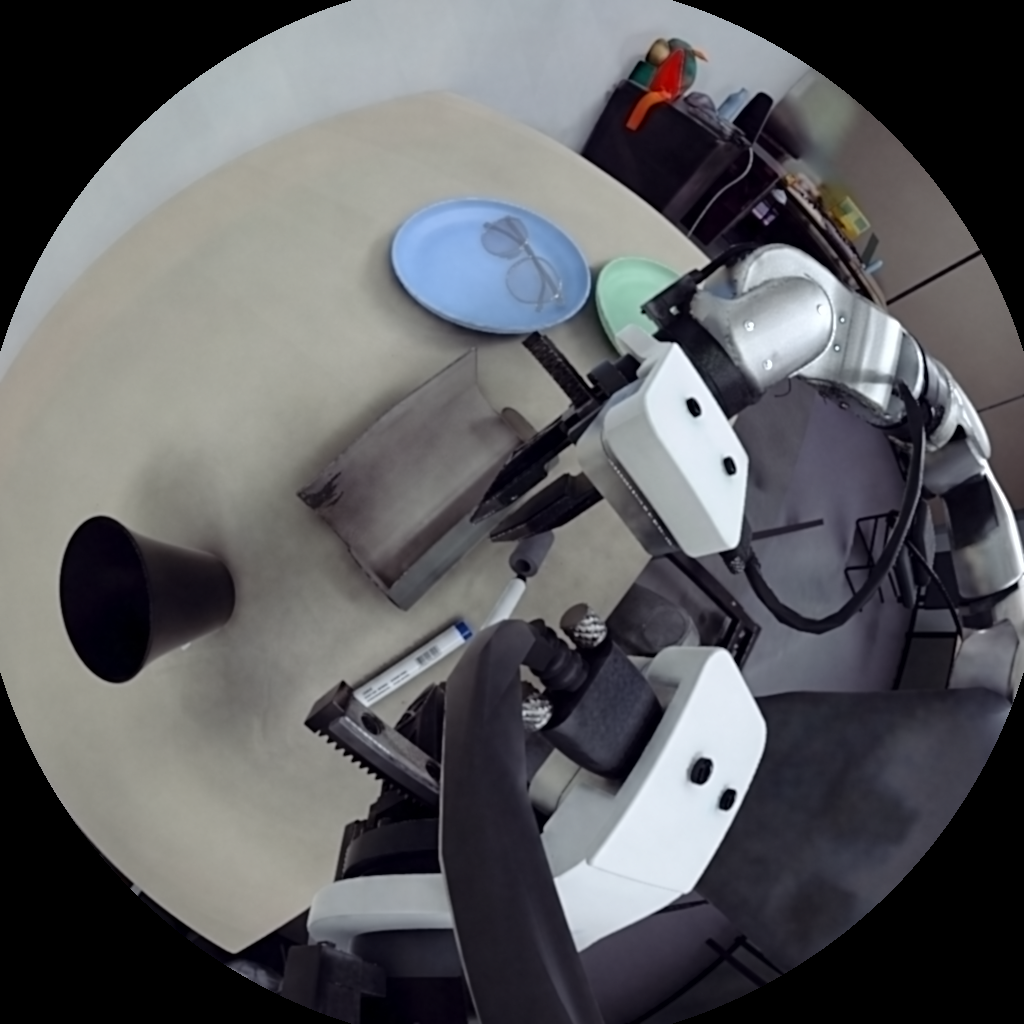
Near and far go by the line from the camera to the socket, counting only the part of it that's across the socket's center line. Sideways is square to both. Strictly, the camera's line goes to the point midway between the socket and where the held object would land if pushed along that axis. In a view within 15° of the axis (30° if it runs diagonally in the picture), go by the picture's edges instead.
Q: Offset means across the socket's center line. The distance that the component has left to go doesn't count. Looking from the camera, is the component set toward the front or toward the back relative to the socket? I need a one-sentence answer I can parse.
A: It is set toward the back.
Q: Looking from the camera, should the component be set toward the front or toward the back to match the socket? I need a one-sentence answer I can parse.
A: It should be set toward the front.
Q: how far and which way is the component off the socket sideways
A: 3 mm right
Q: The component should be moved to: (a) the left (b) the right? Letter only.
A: a
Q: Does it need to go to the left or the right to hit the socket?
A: left
